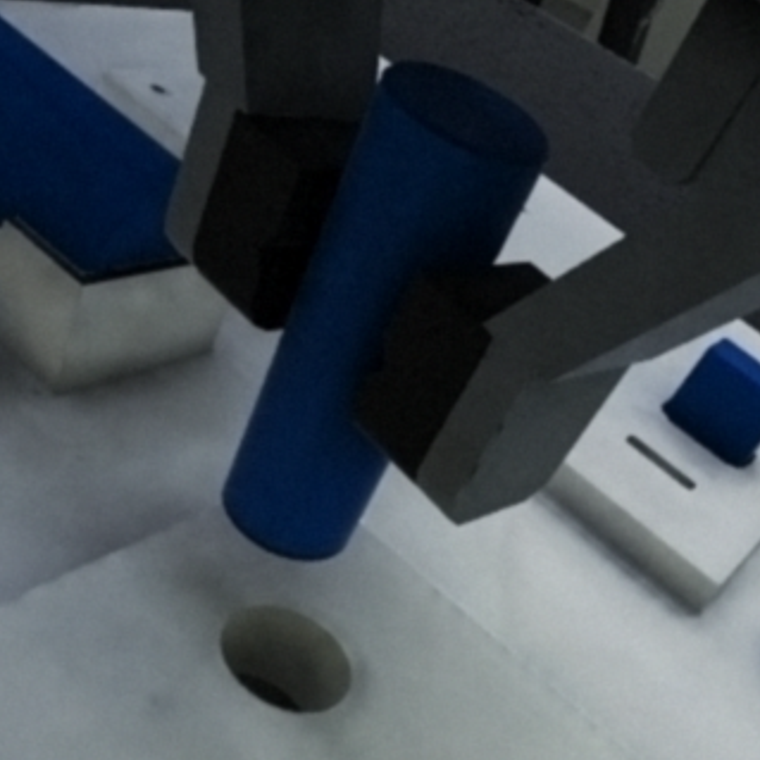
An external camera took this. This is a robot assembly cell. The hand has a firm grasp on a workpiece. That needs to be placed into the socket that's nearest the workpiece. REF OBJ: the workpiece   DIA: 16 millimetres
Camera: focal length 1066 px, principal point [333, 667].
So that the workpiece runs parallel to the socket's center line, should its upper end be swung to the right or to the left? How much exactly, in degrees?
right, 1°

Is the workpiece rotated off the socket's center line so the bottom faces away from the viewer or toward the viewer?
away

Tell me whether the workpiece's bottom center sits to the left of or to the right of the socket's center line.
left

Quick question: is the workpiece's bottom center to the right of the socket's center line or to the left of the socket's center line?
left

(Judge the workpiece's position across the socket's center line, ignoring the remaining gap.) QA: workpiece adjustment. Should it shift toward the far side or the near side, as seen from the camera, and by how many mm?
Near side, 7.6 mm

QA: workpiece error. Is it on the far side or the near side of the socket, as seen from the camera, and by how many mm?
Far side, 7.6 mm

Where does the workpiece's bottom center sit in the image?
[286, 514]

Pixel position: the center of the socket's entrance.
[287, 656]

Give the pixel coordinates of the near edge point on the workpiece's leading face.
[264, 553]

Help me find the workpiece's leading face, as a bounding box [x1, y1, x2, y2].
[220, 467, 349, 564]

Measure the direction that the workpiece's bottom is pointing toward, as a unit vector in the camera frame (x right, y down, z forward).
[-0.35, 0.61, 0.71]

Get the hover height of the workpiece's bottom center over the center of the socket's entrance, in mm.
13.0 mm

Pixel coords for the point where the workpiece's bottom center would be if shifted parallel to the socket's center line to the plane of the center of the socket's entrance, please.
[249, 590]
